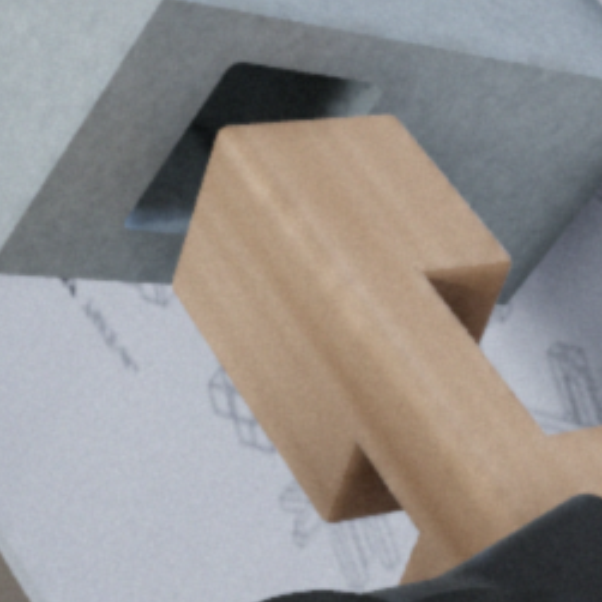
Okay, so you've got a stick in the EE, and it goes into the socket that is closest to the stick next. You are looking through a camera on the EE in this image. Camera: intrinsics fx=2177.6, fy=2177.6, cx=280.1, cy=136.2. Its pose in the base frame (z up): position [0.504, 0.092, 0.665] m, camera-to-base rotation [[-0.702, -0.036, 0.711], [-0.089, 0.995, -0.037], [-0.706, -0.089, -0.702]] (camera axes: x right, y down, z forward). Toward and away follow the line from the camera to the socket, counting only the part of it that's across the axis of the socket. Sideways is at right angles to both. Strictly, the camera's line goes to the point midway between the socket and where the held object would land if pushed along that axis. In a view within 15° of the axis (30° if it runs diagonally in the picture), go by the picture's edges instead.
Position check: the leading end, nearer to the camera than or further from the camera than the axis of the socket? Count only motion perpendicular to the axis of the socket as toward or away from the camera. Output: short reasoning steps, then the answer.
Leading end at (280, 198), socket at (255, 156)
Gap along the axis ≈ 6.5 mm
Pushed straight in, it lands at (246, 150)
Its miss has a component of 10.3 px nearer to the camera
Scale that way ≈ 6.2 px/mm
Offset = 10.3 / 6.2 = 1.7 mm
Final answer: Nearer
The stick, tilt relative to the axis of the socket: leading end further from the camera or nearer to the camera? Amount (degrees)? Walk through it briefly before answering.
If it were straight, the stick would be seen about 56° from end-on
It's seen about 49° from end-on
Its rear end leans 56 - 49 = 7° nearer to the camera, so its leading end points further from the camera
Final answer: Further, 7°
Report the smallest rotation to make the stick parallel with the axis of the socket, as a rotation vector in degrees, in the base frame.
[-4, -5, -4]
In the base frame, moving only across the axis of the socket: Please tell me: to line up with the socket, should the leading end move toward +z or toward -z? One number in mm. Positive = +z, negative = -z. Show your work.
Move to the right ≈ 0.4 mm, along [-0.54, -0.65, -0.53]
Move further from the camera ≈ 1.7 mm, along [0.34, 0.41, -0.85]
z: 0.4 × -0.53 + 1.7 × -0.85 = -1.7 mm
Final answer: -1.7
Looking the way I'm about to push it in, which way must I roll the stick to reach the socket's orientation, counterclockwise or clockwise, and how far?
Clockwise, 16°.
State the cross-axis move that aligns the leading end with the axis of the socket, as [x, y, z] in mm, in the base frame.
[0.4, 0.4, -1.6]
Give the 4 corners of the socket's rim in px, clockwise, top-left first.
(233, 60), (388, 85), (276, 241), (119, 228)
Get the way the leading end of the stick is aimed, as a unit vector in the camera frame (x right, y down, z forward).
[-0.45, -0.59, 0.67]
